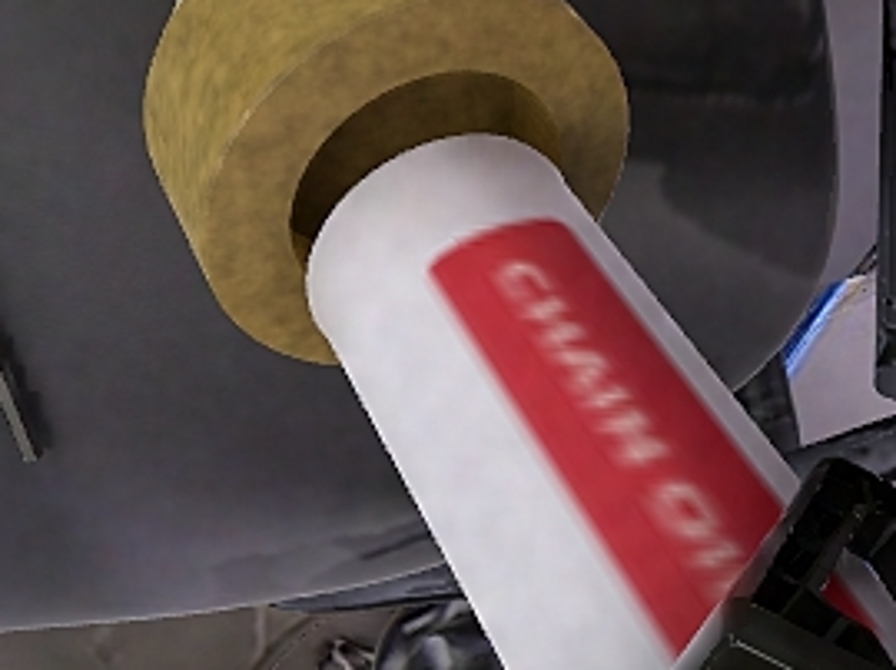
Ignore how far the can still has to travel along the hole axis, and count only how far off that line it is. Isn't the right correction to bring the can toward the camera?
Yes
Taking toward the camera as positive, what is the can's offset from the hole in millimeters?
-9 mm
